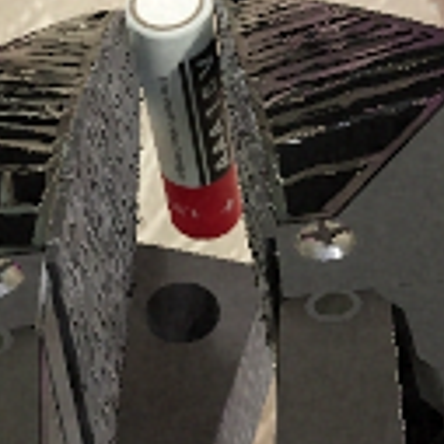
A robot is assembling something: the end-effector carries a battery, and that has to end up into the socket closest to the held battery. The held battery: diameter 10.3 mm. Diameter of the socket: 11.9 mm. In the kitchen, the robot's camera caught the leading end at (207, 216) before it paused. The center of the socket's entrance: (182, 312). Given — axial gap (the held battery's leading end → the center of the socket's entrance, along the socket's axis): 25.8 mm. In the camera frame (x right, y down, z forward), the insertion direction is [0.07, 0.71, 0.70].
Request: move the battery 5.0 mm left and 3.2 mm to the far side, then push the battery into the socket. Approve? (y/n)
No. Swing the battery's tail end 4° right and 5° to the far side, pivoting on its leading end. Then make that move, and push it straight in.
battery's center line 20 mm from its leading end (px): (190, 129)
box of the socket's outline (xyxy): [144, 282, 219, 343]
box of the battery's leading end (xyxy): [172, 188, 242, 246]
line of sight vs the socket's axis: 37°
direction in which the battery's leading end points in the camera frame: [0.13, 0.63, 0.76]
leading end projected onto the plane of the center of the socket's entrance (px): (215, 326)
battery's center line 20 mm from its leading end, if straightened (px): (200, 117)
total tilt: 7°
